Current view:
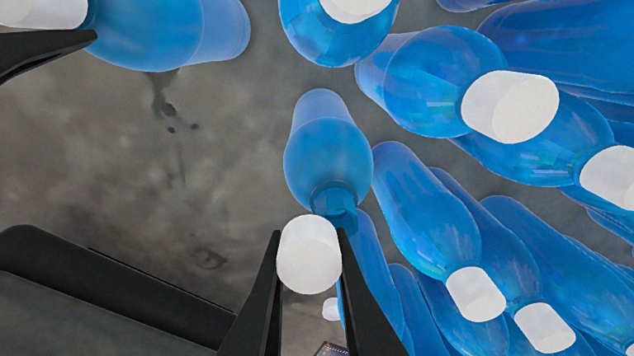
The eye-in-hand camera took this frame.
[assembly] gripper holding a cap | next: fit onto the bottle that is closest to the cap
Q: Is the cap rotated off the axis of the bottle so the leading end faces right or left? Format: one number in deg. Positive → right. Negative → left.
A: -1
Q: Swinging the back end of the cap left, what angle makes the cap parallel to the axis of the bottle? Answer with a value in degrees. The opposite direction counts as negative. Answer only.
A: 1
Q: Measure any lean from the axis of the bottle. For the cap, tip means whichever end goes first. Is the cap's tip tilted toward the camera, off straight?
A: No.
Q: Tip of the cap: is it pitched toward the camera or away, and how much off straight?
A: Away, 12°
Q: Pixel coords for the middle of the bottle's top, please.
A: [337, 225]
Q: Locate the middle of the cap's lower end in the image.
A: [309, 240]
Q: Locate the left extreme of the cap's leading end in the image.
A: [280, 243]
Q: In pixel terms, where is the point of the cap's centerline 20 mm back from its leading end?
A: [309, 262]
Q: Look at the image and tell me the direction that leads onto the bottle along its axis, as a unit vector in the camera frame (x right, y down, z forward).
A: [-0.03, -0.46, 0.89]
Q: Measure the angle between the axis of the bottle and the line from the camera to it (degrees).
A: 39°
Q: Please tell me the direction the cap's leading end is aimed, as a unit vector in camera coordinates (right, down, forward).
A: [-0.03, -0.27, 0.96]
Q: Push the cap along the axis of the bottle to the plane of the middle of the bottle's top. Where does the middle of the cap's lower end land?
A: [309, 229]
